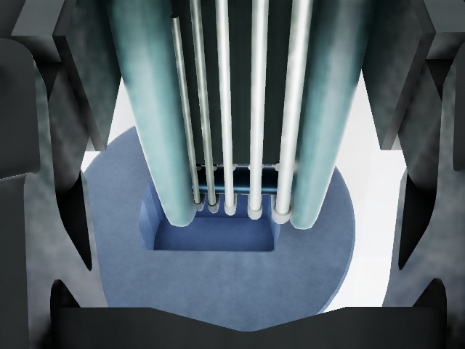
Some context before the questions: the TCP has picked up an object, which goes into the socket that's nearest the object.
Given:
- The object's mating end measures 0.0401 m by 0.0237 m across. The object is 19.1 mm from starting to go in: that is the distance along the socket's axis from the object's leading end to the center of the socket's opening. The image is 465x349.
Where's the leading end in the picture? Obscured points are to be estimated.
(242, 209)
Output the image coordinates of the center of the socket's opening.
(210, 211)
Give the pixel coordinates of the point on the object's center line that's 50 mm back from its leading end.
(241, 38)
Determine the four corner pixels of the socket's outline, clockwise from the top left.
(145, 175), (278, 177), (281, 251), (135, 250)
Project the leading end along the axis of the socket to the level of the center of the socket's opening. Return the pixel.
(241, 242)
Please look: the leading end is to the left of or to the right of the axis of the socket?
Right
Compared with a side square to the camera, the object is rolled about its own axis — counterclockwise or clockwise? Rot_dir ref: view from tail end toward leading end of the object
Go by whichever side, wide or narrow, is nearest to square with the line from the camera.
Clockwise
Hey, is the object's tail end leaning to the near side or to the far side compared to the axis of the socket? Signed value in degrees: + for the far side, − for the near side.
9
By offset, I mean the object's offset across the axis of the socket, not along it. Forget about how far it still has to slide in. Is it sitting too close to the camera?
Yes
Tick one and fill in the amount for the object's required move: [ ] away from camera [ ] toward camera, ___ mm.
Away from camera, 10.6 mm
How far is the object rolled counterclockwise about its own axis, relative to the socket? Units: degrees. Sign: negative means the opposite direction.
-1
